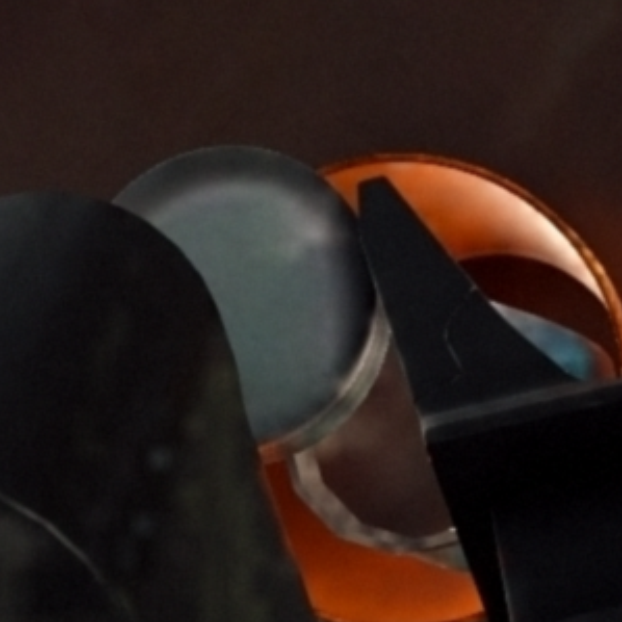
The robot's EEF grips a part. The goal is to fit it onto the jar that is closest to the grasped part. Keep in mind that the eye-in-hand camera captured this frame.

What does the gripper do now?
Swing the part's rear end 10 degrees toward the bottom of the picture and 7 degrees away from the viewer, pivoting on its leading end. Move the part 14.6 mm toward the bottom of the picture and 19.1 mm toward the viewer. Then slide it straight on.
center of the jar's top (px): x=395, y=427
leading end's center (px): x=242, y=315
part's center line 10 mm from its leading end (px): x=223, y=298
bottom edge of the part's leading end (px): x=227, y=467
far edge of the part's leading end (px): x=100, y=306
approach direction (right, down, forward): [0.33, 0.09, 0.94]
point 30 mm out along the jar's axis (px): x=326, y=432
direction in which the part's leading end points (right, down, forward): [0.19, 0.26, 0.95]
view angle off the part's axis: 20 degrees
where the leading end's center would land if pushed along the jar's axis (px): x=276, y=320
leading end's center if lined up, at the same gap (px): x=368, y=429
